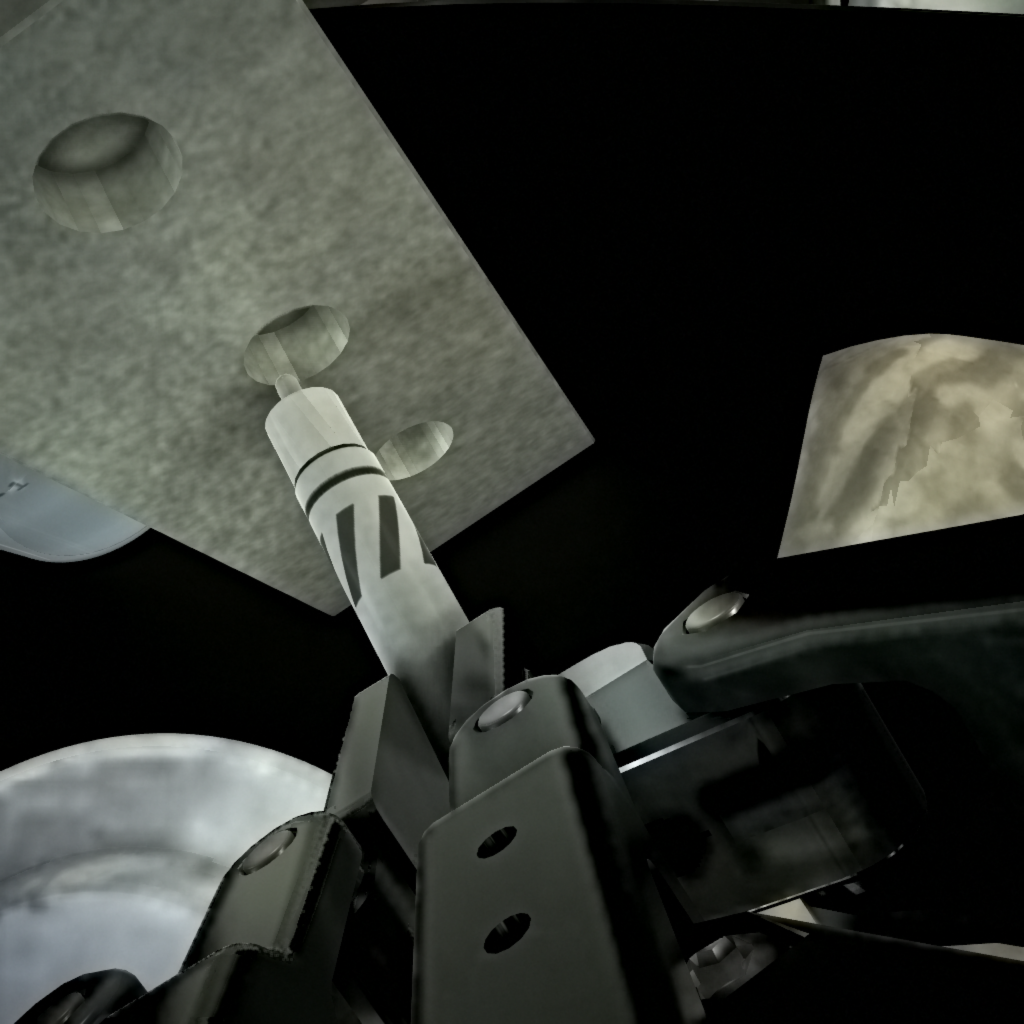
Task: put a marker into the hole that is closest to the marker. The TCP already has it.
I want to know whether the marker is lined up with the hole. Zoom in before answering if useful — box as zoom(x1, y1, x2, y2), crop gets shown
zoom(130, 230, 500, 600)
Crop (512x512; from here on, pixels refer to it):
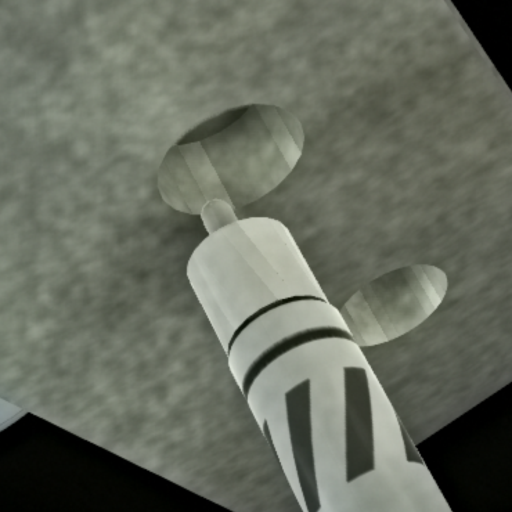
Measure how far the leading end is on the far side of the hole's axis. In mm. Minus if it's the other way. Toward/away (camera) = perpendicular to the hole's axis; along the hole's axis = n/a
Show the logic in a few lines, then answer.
Leading end at (211,203), hole at (232,161)
Gap along the axis ≈ 2.4 mm
Pushed straight in, it lands at (202,186)
Its miss has a component of 9.2 px to the far side
Scale that way ≈ 5.98 px/mm
Offset = 9.2 / 5.98 = 1.5 mm
Answer: +1.5
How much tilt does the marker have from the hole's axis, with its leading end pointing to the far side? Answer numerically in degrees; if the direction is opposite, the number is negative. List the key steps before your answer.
Leading end at (211,203)
30 mm back along its center line: (334,432)
If it were straight, that would be at (335,437)
The difference has a component of 4.6 px to the near side
At about 4.78 px/mm, that's 4.6 / 4.78 = 1.0 mm
Its tail end leans asin(1.0 / 30) = 2° that way, so its leading end points to the far side
Answer: +2
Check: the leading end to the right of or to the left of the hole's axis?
Left
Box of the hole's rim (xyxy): [157, 104, 303, 214]
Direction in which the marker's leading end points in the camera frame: [-0.47, -0.76, 0.44]
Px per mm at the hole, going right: 9.9
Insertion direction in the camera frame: [-0.47, -0.78, 0.42]
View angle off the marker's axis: 52 degrees
